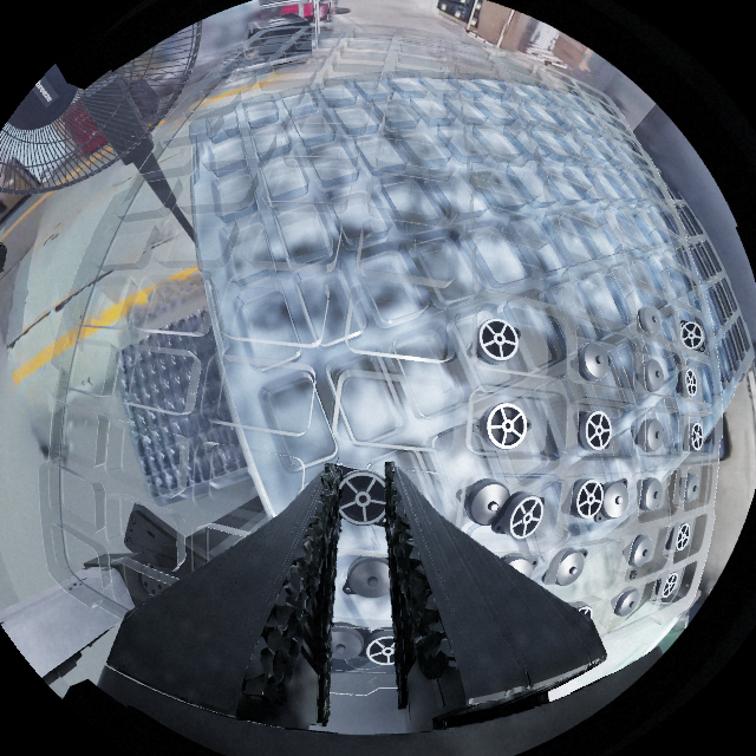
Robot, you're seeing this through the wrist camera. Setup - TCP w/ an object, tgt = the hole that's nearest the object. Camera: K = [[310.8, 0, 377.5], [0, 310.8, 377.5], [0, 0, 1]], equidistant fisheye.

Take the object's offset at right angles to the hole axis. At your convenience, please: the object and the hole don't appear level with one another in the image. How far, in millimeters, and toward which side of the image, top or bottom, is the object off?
Toward the top, 4 mm

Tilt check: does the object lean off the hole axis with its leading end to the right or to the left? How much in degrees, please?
right, 1°

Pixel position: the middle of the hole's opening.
(384, 505)

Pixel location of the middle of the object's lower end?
(362, 495)

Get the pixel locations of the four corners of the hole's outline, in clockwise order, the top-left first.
(327, 461), (447, 472), (438, 543), (320, 534)

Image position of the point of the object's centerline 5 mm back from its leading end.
(362, 498)

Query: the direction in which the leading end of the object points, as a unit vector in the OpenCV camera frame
[-0.05, 0.21, 0.98]

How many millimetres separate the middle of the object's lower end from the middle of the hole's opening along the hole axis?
Hard to tell from nearly end-on: probably 0 to 9 mm. A side view would settle it.

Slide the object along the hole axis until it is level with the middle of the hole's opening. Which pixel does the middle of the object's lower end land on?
(362, 495)
